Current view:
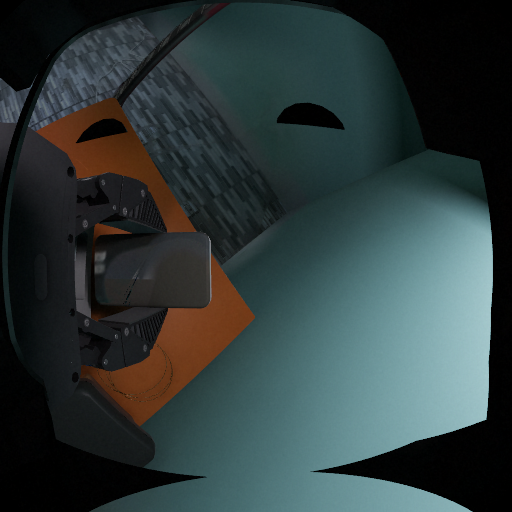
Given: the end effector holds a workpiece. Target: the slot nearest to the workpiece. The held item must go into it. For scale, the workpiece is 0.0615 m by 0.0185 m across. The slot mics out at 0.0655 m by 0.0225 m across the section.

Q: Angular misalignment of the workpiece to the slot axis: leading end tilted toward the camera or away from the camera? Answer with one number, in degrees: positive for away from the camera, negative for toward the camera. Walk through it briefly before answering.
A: If it were straight, the workpiece would be seen about 67° from end-on
It's seen about 58° from end-on
Its back end leans 67 - 58 = 9° toward the camera, so its leading end points away from the camera
Answer: 9
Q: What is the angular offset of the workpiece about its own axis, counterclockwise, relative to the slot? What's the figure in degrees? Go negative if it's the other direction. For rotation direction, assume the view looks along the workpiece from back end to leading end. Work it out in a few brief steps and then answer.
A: Across its leading end, its midline runs from [98, 239] to [99, 300]
Matched to the slot, that would run from [100, 240] to [97, 300]
So it's rolled about 7° counterclockwise
Answer: 7
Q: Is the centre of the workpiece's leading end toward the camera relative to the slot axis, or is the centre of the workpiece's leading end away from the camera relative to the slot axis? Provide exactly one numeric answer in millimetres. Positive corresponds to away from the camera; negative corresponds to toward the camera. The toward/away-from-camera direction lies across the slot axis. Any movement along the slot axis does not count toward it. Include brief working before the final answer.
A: Leading end at [98, 269], slot at [80, 264]
Gap along the axis ≈ 21.1 mm
Pushed straight in, it lands at [79, 269]
Its miss has a component of 1.5 px toward the camera
Scale that way ≈ 0.46 px/mm
Offset = 1.5 / 0.46 = 3.3 mm
Answer: -3.3
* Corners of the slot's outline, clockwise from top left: [78, 227], [88, 233], [84, 299], [74, 299]
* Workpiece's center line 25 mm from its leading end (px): [121, 270]
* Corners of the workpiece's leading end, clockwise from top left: [94, 238], [103, 240], [103, 299], [94, 301]
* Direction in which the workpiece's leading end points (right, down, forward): [-0.99, 0.01, -0.10]
